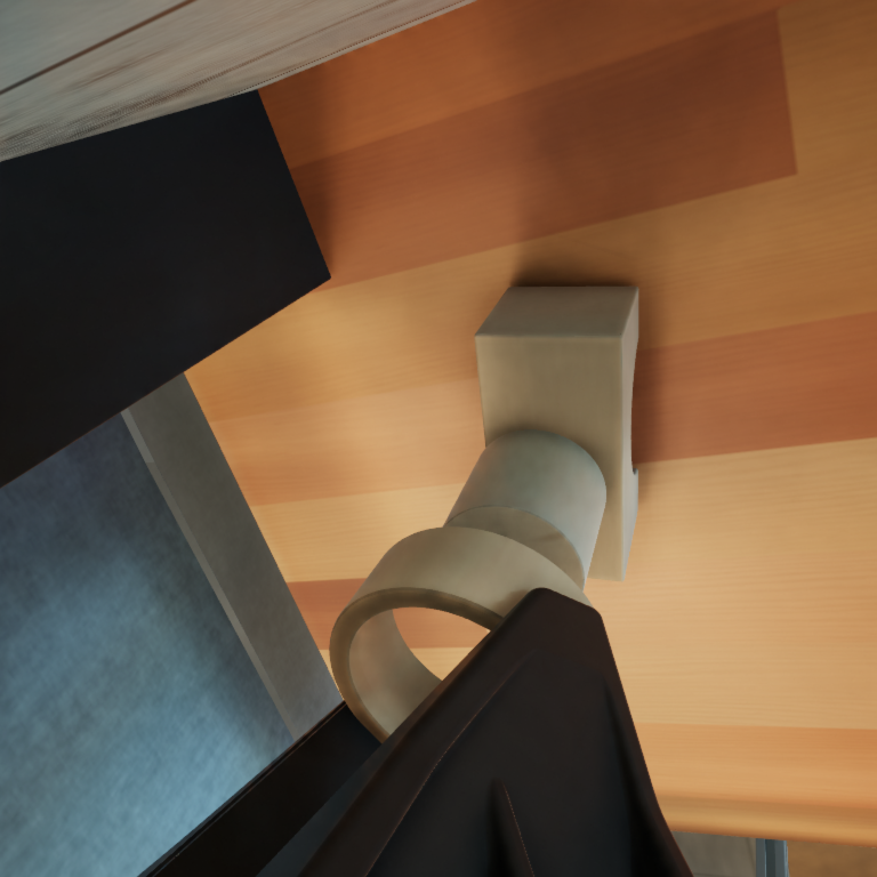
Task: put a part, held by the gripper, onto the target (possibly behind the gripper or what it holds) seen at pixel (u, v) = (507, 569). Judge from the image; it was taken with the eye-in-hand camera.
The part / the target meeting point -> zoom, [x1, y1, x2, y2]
[300, 370, 790, 860]
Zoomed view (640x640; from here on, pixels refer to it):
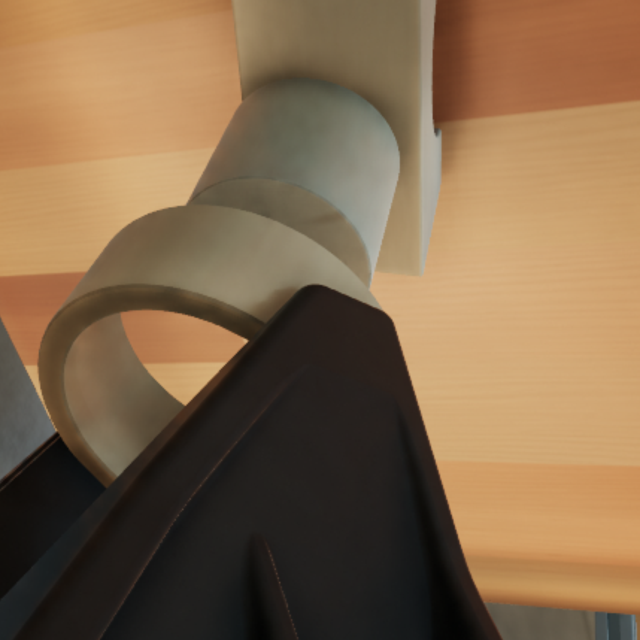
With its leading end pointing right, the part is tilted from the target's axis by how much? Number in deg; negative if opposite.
5
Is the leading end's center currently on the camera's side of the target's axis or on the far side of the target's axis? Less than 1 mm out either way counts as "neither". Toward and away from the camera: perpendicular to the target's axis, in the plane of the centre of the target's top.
Camera's side
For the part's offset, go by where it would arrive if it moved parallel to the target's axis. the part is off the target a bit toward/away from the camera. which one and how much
toward, 5.7 mm
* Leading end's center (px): (240, 339)
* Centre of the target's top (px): (270, 260)
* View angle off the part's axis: 47°
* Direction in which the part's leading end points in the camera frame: [0.39, -0.48, 0.79]
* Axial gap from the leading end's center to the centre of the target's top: 21.6 mm
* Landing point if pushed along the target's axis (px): (282, 232)
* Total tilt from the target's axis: 5°
